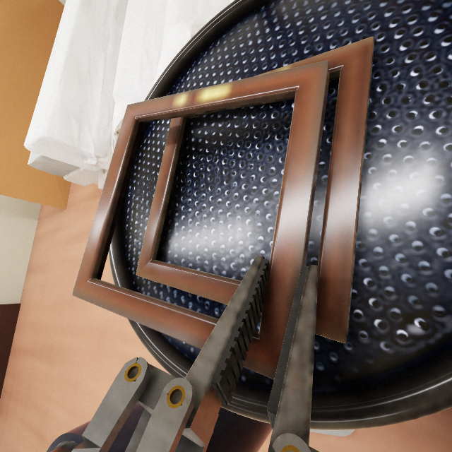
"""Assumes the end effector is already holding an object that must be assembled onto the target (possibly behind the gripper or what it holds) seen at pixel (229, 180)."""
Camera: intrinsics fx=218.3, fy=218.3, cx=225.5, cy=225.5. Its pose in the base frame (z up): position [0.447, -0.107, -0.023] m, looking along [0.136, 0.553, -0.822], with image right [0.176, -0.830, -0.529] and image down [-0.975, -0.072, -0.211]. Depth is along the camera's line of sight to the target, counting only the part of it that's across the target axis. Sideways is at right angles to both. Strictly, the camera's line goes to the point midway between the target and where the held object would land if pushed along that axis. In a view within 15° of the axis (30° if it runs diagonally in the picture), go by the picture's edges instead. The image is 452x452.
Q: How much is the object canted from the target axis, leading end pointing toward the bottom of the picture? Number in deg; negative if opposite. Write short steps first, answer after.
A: Leading end at (190, 202)
10 mm back along its center line: (183, 198)
If it were straight, that would be at (181, 198)
The difference has a component of 1.0 px toward the top of the picture
At about 1.36 px/mm, that's 1.0 / 1.36 = 0.7 mm
Its back end leans asin(0.7 / 10) = 4° that way, so its leading end points toward the bottom of the picture
Answer: +4
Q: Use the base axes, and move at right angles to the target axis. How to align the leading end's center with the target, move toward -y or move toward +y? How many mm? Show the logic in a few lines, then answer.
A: Move toward the bottom of the picture ≈ -29.9 mm, along [-0.91, 0.41, 0.00]
Move further from the camera ≈ -11.1 mm, along [0.41, 0.91, 0.00]
y: -29.9 × 0.41 + -11.1 × 0.91 = -22.4 mm
Answer: -y, 22.4 mm
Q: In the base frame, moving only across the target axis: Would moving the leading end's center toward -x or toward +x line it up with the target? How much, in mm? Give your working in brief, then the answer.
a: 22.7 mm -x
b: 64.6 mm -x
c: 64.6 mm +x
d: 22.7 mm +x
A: Move toward the bottom of the picture ≈ -29.9 mm, along [-0.91, 0.41, 0.00]
Move further from the camera ≈ -11.1 mm, along [0.41, 0.91, 0.00]
x: -29.9 × -0.91 + -11.1 × 0.41 = 22.7 mm
Answer: d
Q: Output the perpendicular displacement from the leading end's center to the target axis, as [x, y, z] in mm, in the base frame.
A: [22.9, -22.3, 0.0]
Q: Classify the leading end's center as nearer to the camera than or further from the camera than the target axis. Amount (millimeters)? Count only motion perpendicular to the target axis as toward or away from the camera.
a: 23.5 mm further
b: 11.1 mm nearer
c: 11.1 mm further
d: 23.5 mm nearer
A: c
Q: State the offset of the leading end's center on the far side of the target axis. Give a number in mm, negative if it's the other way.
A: +11.1
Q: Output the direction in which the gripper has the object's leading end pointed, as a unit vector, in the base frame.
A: [-0.03, 0.12, -0.99]
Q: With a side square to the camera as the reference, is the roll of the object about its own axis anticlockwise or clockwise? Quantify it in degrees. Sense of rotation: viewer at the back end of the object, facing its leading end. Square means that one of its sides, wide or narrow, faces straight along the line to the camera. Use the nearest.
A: anticlockwise, 21 degrees
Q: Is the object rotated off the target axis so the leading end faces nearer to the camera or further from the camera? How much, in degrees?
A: further, 6 degrees
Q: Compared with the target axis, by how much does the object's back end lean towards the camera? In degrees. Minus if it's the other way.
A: +6
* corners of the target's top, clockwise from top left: (174, 102), (376, 33), (346, 345), (134, 275)
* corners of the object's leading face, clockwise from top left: (138, 114), (329, 78), (291, 374), (88, 294)
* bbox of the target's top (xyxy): [134, 33, 376, 345]
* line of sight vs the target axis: 40 degrees
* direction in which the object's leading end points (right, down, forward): [0.42, 0.23, 0.88]
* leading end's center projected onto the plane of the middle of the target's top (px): (201, 207)
